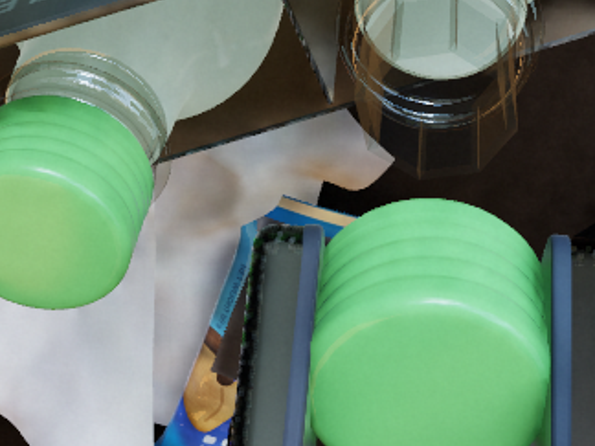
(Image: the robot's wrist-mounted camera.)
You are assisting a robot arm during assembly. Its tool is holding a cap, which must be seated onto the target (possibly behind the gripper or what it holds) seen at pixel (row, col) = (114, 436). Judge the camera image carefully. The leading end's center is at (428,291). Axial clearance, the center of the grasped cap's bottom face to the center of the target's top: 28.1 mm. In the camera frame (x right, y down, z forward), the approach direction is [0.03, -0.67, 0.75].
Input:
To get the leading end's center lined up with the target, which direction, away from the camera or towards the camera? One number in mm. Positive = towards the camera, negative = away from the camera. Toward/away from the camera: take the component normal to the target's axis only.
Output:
+4.5

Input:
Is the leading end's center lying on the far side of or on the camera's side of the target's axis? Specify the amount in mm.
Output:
4.5 mm to the far side

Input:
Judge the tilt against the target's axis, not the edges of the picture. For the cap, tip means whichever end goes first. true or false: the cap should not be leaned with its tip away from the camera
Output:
true

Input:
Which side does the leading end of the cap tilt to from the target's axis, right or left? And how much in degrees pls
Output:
0.8 degrees left

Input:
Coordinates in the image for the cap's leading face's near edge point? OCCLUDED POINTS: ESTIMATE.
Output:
(433,193)

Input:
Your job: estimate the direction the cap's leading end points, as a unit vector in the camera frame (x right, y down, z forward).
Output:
[0.01, -0.62, 0.78]

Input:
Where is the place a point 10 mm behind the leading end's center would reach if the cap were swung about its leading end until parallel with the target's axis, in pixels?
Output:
(425,355)

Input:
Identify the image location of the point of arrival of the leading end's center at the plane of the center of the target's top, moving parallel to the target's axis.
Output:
(435,144)
